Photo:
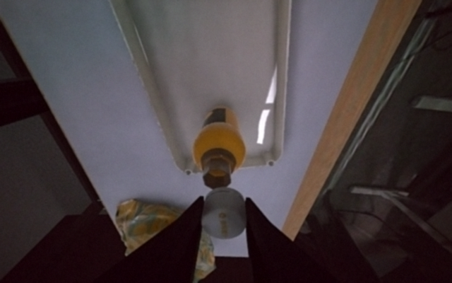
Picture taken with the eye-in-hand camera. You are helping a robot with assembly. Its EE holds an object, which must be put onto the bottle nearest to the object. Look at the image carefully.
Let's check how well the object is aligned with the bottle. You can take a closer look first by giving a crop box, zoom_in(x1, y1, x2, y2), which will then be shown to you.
zoom_in(160, 160, 260, 260)
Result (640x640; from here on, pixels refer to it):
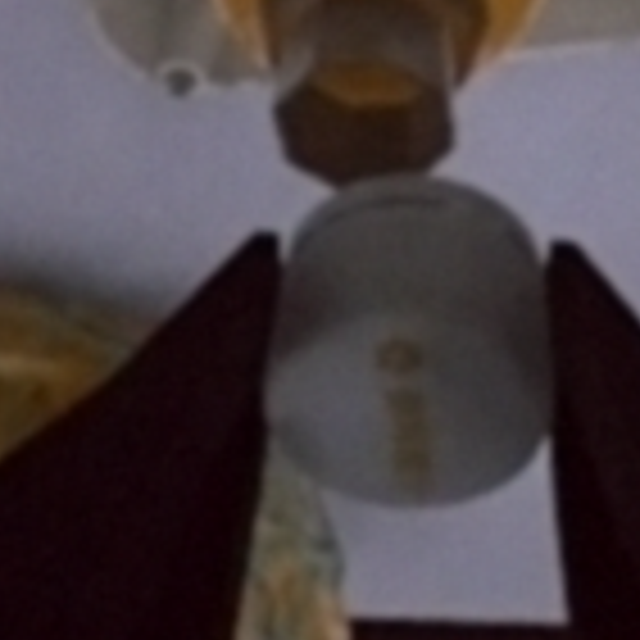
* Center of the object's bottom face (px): (413, 273)
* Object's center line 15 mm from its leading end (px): (409, 386)
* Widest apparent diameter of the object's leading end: 259 px
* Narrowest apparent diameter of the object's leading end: 191 px
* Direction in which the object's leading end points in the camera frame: [0.02, -0.42, 0.91]
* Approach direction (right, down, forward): [0.00, -0.50, 0.86]
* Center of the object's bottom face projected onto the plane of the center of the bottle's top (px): (415, 151)
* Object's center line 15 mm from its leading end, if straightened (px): (411, 394)
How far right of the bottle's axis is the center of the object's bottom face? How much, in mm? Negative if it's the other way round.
7.0
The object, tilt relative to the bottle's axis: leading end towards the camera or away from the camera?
Away
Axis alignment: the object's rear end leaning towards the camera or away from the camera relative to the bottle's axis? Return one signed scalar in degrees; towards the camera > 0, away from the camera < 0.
5
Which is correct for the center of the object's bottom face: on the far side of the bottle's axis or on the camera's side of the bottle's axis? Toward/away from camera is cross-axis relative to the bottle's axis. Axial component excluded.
Far side
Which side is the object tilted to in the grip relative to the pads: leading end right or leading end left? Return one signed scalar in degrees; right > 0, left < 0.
0
